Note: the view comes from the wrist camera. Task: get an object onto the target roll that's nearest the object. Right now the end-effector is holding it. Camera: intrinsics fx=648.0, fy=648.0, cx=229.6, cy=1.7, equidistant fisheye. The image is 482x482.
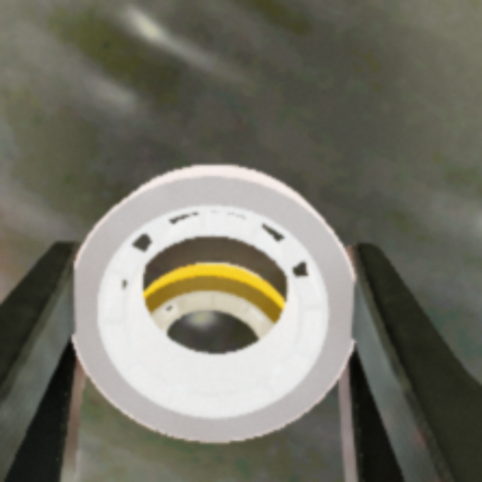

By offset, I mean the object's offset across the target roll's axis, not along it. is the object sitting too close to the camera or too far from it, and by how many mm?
too close to the camera, 25.7 mm
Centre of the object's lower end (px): (215, 287)
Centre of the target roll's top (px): (209, 361)
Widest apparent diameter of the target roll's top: 187 px
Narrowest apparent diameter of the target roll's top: 167 px
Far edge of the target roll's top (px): (196, 440)
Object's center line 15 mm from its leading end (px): (212, 312)
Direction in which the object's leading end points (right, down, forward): [0.00, 0.18, 0.98]
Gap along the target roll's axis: 32.0 mm
